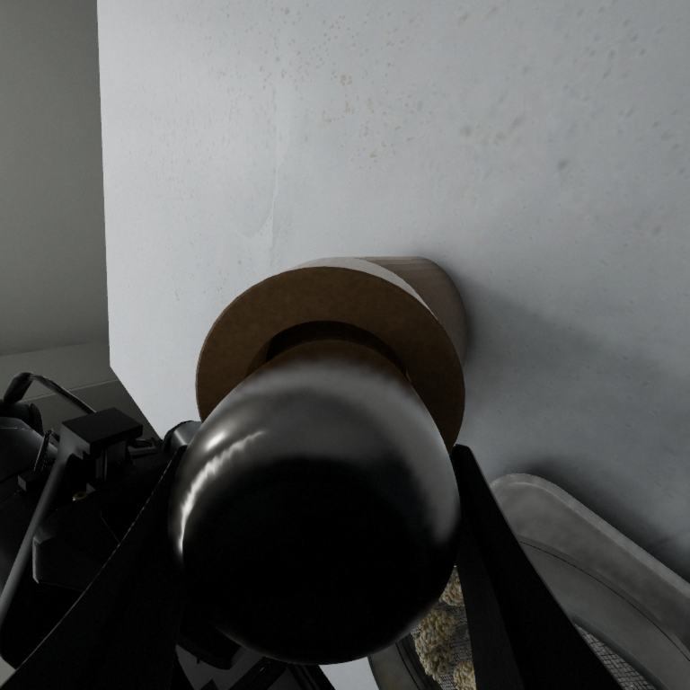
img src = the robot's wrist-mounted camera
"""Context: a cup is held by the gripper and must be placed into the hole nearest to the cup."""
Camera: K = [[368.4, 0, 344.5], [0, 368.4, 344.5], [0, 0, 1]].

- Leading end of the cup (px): (332, 421)
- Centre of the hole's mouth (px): (327, 404)
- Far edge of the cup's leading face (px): (314, 496)
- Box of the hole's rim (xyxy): [243, 320, 413, 477]
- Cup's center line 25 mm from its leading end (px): (326, 452)
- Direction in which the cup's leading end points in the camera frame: [0.04, -0.21, 0.98]
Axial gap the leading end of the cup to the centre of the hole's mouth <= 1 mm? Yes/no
No
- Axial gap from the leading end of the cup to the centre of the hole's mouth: 14 mm
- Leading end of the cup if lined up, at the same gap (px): (323, 419)
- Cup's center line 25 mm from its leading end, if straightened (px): (325, 457)
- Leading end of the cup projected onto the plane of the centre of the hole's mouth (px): (335, 406)
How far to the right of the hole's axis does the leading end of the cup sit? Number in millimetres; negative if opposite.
+4
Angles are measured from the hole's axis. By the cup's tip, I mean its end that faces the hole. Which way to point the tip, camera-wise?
Toward the camera.
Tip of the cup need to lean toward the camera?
Yes
